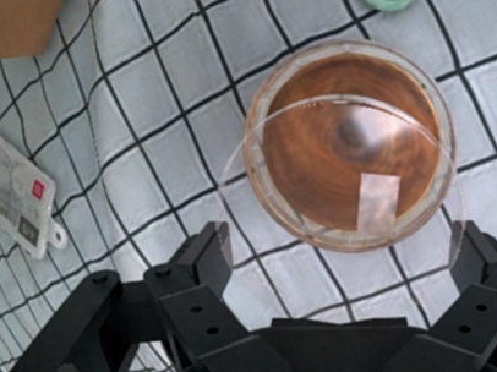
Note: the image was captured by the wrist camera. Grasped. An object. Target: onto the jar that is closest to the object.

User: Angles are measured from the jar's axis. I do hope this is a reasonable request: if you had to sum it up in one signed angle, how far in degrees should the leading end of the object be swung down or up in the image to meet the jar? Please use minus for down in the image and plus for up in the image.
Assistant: -7°
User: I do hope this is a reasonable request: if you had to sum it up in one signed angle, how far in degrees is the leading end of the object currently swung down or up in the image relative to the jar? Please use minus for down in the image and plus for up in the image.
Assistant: +7°
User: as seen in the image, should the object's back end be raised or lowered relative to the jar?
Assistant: it should be raised.
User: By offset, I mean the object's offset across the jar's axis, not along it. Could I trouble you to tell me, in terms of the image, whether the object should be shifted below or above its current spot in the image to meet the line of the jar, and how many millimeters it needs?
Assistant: Above, 21.8 mm
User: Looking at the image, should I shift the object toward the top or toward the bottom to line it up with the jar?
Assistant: Shift it toward the top of the image.
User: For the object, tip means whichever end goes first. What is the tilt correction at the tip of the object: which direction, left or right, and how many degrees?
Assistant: Right, 8°
